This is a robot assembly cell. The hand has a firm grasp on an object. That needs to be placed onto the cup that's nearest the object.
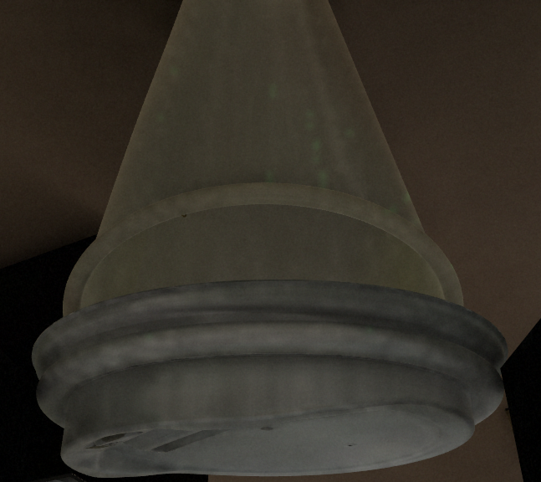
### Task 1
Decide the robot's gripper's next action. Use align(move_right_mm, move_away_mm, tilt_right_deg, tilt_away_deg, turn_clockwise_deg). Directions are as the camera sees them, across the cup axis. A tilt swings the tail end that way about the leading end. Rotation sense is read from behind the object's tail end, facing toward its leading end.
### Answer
align(-0.7, 5.6, 0, -15, 0)
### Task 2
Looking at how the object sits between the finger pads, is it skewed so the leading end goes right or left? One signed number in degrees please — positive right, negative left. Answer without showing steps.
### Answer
+0.4
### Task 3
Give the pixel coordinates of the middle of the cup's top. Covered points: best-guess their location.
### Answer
[262, 341]
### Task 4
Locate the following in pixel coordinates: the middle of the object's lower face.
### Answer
[266, 377]
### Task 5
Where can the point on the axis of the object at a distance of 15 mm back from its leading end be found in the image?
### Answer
[268, 452]
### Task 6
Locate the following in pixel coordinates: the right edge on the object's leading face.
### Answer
[495, 374]
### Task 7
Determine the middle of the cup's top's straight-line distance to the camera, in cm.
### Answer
13.9 cm
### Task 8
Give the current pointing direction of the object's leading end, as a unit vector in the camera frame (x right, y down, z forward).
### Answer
[0.00, -0.87, 0.50]
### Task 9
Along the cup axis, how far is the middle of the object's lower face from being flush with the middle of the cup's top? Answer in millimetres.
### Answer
12.7 mm
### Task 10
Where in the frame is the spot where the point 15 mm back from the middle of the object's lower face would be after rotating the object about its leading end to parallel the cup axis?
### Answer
[268, 446]
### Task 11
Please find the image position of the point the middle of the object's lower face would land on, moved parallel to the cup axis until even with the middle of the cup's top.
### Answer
[265, 327]
